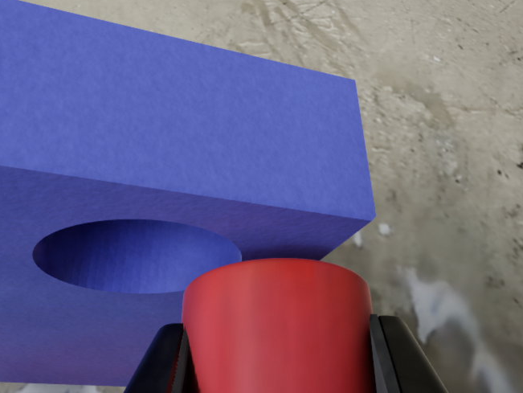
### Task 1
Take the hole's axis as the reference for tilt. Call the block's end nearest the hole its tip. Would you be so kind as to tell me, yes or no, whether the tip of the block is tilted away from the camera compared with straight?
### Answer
Yes

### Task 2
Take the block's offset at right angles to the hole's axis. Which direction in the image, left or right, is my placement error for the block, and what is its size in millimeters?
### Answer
Right, 21.6 mm

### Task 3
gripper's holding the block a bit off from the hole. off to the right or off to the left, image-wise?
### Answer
to the right

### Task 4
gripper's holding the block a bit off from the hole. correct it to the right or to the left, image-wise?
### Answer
to the left

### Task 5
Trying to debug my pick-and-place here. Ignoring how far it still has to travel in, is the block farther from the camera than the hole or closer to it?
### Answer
Farther

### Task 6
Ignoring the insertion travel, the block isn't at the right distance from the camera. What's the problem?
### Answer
It's too far from the camera.
